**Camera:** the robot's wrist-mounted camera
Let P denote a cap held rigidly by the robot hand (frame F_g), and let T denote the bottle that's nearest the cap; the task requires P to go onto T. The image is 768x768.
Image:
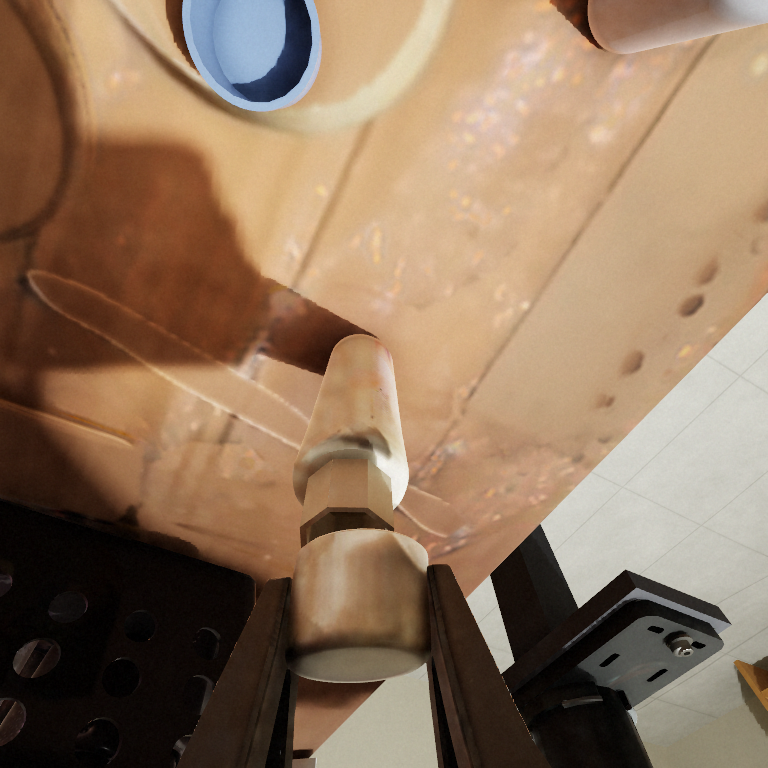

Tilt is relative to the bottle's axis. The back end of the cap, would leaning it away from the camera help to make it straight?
No

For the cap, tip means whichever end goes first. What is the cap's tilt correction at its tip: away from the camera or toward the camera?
The tip needs 16° away from the camera.

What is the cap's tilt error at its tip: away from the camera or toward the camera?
The tip is off by 16° toward the camera.

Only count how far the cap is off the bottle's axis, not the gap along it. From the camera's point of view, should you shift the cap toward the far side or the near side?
The far side

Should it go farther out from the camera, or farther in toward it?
Farther out from the camera, 3 mm.

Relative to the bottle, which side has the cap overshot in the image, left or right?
Right
